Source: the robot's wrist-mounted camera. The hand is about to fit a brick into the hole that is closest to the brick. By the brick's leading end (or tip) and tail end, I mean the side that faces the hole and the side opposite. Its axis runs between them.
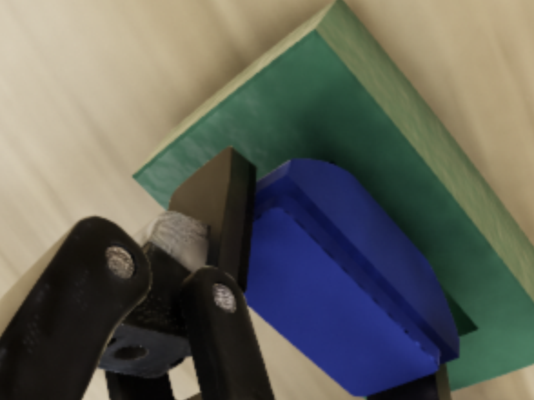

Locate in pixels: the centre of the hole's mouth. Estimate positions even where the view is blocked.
x=363, y=275

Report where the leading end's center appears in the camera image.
x=339, y=245

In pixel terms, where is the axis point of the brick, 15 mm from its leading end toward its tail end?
x=330, y=288

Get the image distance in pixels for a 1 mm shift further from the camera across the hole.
2.7

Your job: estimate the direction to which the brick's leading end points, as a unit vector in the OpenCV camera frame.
[0.15, -0.65, 0.74]

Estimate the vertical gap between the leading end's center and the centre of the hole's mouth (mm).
5 mm

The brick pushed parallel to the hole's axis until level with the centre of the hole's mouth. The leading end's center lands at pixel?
x=343, y=234

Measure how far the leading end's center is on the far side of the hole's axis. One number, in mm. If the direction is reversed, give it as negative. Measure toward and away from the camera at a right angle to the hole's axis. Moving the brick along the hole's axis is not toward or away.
-12

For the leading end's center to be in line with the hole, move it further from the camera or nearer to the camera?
Further

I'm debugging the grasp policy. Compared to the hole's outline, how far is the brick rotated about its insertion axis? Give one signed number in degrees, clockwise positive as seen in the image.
2°

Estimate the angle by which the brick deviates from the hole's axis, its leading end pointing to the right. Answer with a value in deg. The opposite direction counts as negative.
-5
